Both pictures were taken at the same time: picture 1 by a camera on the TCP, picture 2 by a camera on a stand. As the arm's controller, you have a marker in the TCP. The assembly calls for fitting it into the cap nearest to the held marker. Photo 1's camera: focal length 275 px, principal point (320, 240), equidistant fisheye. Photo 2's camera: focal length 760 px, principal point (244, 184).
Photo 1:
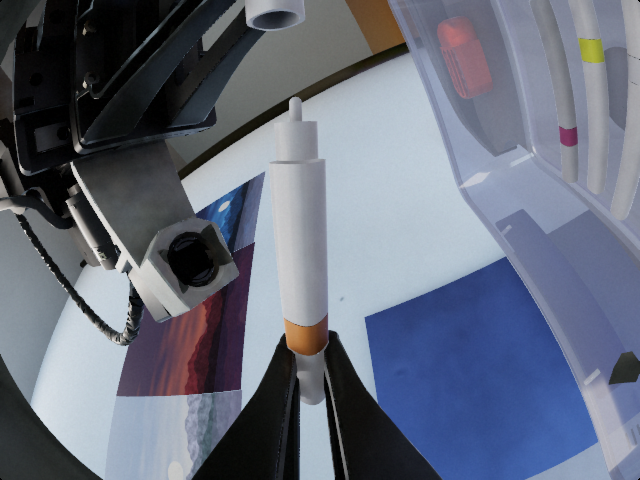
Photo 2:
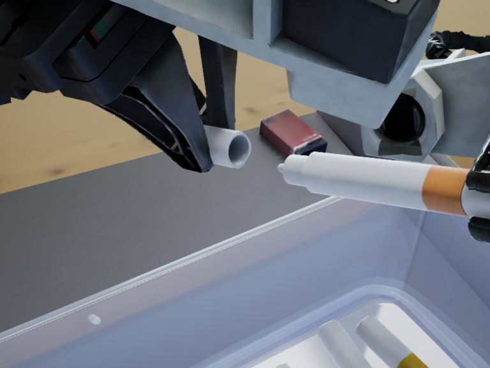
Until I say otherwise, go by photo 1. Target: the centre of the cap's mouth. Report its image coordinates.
(276, 20)
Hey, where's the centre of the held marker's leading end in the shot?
(295, 96)
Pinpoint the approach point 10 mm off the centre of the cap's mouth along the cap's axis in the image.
(279, 57)
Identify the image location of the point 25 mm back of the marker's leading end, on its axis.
(299, 197)
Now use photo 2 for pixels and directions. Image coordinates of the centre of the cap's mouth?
(238, 150)
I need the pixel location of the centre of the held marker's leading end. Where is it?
(278, 167)
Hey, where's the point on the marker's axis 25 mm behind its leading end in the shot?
(336, 175)
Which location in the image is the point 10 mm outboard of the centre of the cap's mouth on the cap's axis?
(259, 154)
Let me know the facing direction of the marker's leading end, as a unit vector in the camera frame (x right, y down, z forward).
[-0.73, -0.12, 0.67]
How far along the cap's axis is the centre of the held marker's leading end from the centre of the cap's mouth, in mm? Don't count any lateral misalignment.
20.0 mm
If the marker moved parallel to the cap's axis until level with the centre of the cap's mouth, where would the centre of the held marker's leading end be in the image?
(236, 158)
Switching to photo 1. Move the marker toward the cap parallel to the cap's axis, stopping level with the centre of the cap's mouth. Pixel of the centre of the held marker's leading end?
(287, 21)
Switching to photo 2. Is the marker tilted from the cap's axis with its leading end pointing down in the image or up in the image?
Down
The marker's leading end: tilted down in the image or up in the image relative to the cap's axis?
Down
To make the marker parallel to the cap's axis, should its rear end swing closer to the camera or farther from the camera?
Farther
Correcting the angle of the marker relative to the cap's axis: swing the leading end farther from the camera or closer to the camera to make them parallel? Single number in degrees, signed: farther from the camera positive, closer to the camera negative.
-2
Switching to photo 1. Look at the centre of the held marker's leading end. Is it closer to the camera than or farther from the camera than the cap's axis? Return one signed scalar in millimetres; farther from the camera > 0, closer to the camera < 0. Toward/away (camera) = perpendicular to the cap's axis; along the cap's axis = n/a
1.7
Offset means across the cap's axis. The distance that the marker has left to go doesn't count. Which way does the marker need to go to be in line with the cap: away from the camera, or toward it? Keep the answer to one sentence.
It needs to go toward the camera.
